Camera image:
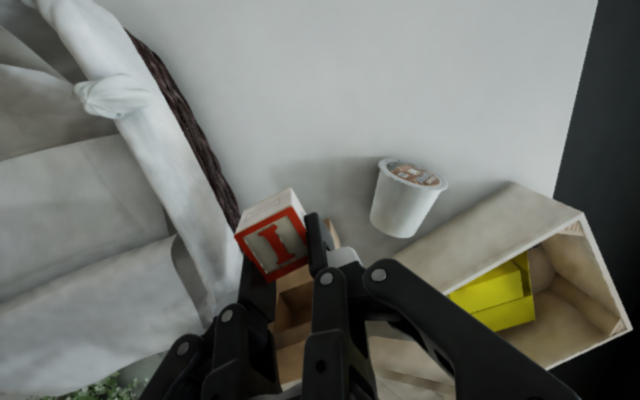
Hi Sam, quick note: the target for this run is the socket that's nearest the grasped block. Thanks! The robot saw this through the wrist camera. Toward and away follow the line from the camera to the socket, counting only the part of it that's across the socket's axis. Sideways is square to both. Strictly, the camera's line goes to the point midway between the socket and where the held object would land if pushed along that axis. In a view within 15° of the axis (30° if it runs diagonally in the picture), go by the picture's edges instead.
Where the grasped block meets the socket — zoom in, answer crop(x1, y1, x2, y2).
crop(170, 150, 390, 370)
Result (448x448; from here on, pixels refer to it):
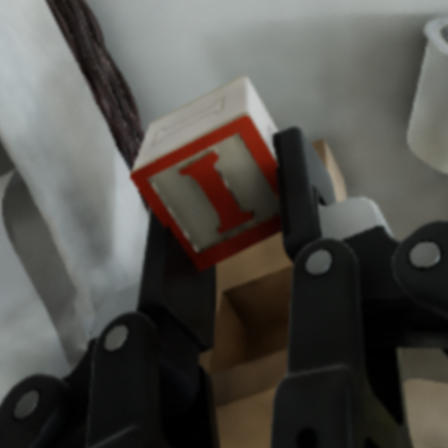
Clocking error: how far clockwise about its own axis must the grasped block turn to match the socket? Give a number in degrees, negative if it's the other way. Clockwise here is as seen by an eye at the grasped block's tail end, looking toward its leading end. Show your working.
Across its leading end, its midline runs from [200, 238] to [301, 187]
Matched to the socket, that would run from [200, 234] to [301, 190]
So it's rolled about 6° counterclockwise
So: 6
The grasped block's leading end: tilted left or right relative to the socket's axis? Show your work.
Leading end at [250, 212]
20 mm back along its center line: [212, 150]
If it were straight, that would be at [215, 148]
The difference has a component of 4.0 px left
At about 4.14 px/mm, that's 4.0 / 4.14 = 1.0 mm
Its tail end leans asin(1.0 / 20) = 3° that way, so its leading end points right
So: Right
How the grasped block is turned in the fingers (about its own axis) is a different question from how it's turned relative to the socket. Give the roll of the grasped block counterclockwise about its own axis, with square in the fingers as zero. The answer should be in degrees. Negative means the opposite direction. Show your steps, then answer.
Across its leading end, its midline runs from [200, 238] to [301, 187]
Square in the fingers, that would run from [201, 234] to [301, 191]
So it's rolled about 7° counterclockwise
So: 7
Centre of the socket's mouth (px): [265, 311]
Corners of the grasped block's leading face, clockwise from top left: [203, 208], [295, 162], [308, 218], [196, 273]
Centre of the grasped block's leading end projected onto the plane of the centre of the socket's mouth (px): [292, 290]
